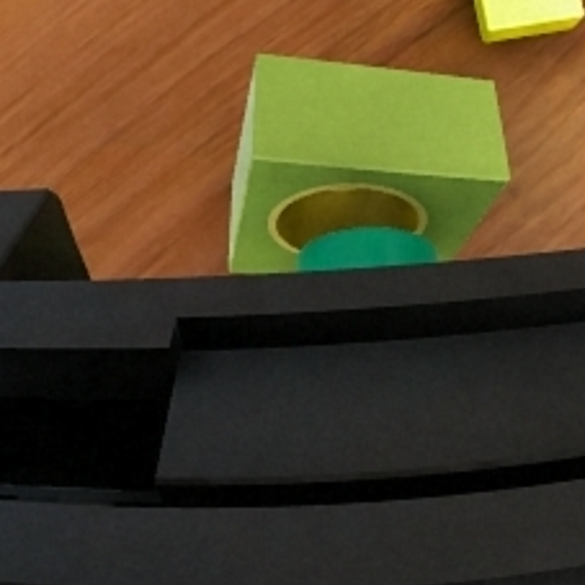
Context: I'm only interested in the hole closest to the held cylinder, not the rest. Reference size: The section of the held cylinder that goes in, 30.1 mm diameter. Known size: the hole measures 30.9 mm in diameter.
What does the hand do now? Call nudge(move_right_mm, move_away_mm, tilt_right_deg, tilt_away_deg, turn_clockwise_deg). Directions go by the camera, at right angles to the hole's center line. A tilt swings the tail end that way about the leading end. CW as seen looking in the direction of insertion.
nudge(-3.8, -0.3, 0, -2, 0)

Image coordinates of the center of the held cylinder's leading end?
(367, 257)

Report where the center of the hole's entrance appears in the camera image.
(347, 225)

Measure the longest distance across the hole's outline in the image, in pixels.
143 px

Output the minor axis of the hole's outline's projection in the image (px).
69 px

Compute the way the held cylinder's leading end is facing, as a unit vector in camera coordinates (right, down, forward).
[-0.05, -0.81, 0.58]
